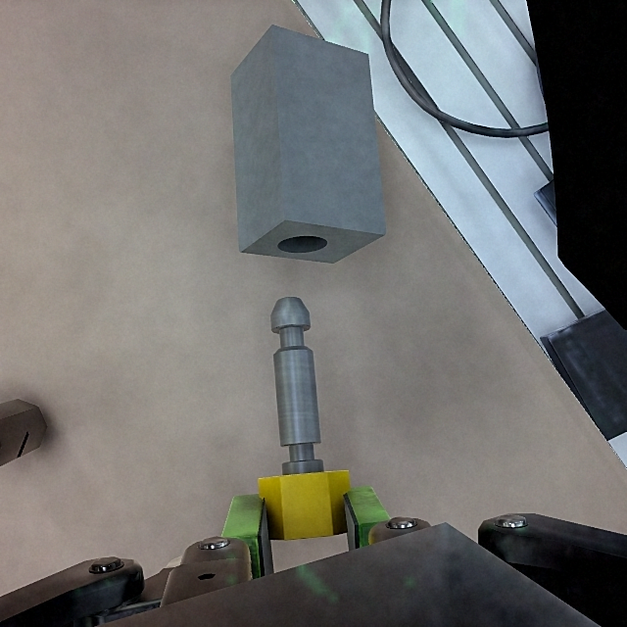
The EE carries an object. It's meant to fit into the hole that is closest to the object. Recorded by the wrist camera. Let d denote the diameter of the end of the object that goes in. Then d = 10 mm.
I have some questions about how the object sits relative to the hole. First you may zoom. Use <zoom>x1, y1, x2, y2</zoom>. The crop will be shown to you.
<zoom>130, 160, 430, 460</zoom>
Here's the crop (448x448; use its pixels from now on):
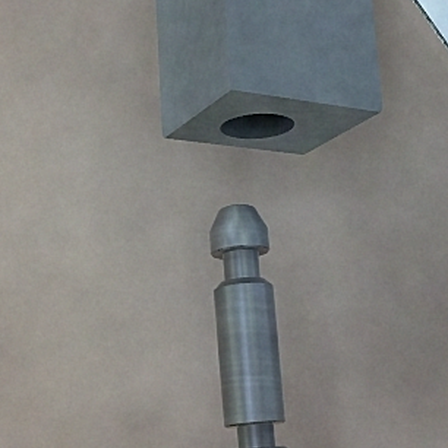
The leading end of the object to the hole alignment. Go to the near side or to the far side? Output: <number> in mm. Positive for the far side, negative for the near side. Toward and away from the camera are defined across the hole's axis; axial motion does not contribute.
-2.8
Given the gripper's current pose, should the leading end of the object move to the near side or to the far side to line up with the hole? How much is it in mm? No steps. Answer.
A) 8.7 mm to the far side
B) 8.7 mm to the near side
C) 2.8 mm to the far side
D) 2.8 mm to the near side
D
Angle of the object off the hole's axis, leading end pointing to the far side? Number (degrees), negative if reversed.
-1
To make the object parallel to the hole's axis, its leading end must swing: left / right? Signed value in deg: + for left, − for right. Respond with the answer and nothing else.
-1
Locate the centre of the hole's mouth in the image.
(257, 126)
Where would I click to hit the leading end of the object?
(236, 208)
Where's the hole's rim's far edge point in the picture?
(257, 138)
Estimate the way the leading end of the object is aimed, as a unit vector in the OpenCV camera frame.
[-0.09, -0.97, 0.23]
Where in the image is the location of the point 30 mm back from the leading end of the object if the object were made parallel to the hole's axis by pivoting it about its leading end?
(248, 386)
